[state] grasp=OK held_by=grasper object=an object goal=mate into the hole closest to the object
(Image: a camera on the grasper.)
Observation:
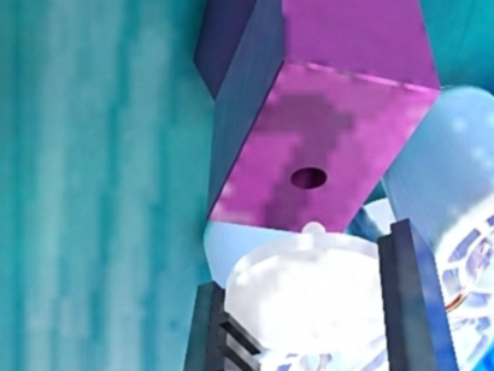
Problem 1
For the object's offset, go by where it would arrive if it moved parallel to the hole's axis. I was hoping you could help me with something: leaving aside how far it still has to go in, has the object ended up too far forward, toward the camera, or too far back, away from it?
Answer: back

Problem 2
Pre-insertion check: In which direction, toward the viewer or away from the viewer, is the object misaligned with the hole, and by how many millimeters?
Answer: Away from the viewer, 1.9 mm

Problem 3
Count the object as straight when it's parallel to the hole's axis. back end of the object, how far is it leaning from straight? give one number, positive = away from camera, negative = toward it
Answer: -6°
